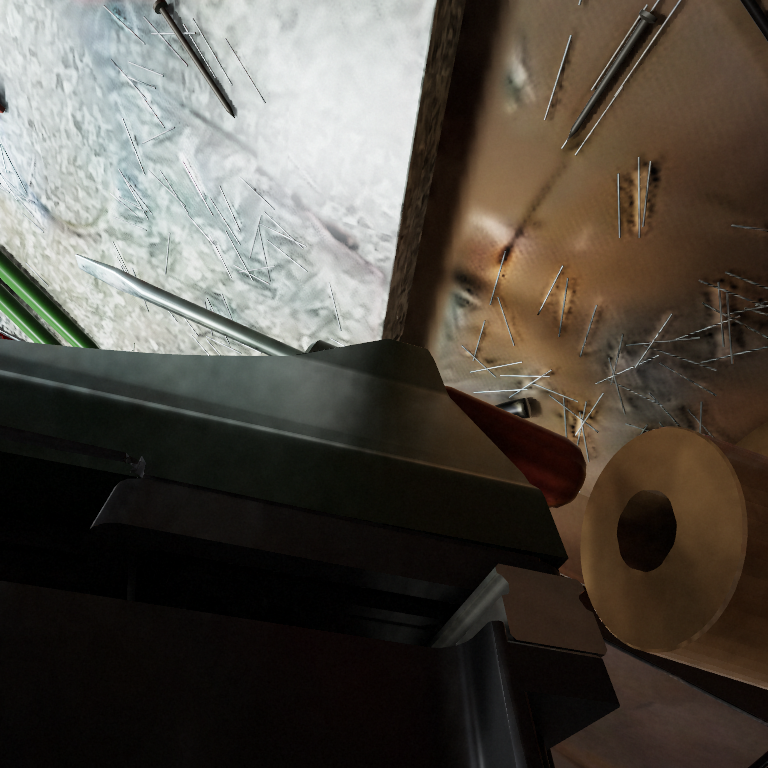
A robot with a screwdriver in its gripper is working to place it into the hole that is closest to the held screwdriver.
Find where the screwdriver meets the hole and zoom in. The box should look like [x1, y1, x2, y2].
[440, 380, 690, 630]
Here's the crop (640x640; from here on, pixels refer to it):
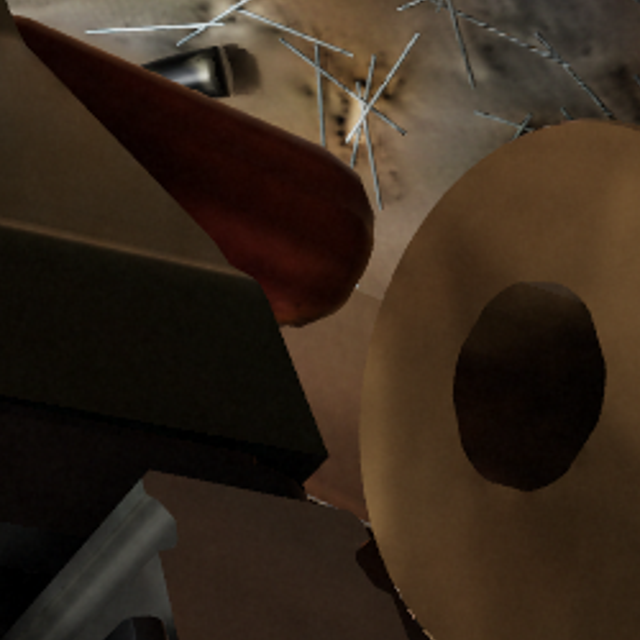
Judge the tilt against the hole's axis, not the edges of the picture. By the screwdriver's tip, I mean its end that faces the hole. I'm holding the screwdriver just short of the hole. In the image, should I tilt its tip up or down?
Up
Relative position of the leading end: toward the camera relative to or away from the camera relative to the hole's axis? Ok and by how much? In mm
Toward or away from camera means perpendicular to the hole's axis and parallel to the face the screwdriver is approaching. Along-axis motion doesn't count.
away, 6 mm
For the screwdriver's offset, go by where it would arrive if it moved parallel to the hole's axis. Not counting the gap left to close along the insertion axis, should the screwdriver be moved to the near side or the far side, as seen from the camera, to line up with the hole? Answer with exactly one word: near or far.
near
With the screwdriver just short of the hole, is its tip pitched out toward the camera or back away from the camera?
Out toward the camera
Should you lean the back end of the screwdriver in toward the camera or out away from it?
toward
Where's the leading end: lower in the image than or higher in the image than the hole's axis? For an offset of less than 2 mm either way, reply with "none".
higher
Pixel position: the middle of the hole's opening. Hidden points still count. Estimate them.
(523, 382)
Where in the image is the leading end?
(351, 264)
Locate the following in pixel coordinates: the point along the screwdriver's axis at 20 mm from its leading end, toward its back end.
(178, 187)
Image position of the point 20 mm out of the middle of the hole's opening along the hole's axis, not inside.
(346, 323)
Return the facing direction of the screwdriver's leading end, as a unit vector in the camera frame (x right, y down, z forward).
[0.91, 0.40, -0.08]
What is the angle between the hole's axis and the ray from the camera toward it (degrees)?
53°
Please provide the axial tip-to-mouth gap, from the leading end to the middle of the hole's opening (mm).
18 mm
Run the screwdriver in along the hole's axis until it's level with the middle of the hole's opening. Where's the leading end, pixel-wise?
(497, 313)
